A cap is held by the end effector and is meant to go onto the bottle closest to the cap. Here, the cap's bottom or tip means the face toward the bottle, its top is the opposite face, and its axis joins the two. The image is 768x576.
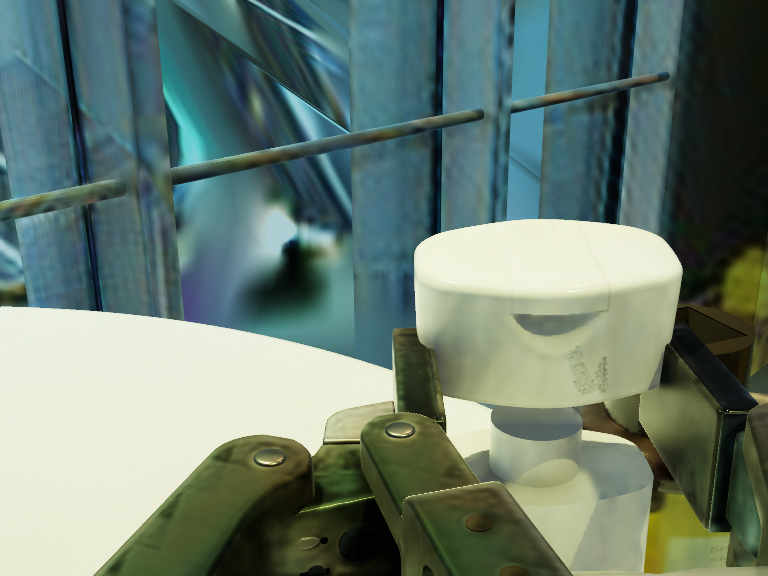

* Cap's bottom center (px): (538, 361)
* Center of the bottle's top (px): (536, 417)
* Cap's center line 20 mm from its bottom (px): (544, 268)
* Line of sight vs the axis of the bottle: 62°
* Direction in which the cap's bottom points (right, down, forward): [0.03, 0.88, 0.48]
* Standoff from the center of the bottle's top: 13.3 mm
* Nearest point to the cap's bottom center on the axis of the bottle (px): (538, 355)
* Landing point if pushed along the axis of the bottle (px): (535, 423)

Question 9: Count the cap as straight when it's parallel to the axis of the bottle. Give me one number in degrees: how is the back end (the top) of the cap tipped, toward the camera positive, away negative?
+8°

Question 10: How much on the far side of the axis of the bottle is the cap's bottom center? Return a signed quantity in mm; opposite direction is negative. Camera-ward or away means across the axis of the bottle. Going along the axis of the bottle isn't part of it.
-2.7

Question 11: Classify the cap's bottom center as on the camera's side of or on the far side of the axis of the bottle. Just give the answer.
Camera's side

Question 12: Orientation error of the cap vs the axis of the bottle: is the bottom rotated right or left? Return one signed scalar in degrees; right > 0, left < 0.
-1

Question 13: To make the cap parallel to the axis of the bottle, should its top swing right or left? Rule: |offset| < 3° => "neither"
neither
